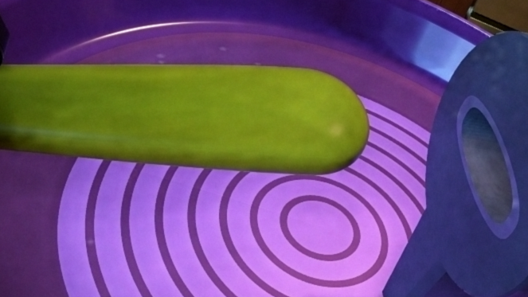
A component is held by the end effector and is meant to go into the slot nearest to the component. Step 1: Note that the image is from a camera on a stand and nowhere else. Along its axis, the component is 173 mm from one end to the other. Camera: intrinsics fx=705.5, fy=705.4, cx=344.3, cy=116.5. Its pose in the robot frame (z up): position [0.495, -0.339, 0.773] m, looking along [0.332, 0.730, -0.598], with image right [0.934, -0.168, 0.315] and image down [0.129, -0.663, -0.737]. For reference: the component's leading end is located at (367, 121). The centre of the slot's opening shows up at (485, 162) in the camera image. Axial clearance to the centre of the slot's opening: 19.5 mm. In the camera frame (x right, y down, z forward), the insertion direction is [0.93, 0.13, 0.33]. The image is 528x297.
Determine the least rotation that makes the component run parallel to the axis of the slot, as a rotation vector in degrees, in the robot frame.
[0, 6, -1]

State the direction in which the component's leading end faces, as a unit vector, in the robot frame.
[1.00, 0.01, 0.10]

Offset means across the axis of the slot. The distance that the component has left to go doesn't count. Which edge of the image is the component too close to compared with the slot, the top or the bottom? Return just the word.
top

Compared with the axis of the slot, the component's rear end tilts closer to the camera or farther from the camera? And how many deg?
farther, 3°

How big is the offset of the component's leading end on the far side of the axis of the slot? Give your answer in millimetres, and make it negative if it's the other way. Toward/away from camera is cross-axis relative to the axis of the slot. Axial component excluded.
+8.5

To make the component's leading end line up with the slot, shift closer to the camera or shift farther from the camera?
closer

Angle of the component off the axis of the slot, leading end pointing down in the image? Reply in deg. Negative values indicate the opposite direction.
-5

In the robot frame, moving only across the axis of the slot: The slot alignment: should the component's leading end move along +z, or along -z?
+z
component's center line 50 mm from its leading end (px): (63, 106)
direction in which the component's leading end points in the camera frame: [0.96, 0.05, 0.28]
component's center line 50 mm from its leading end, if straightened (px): (64, 79)
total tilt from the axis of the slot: 6°
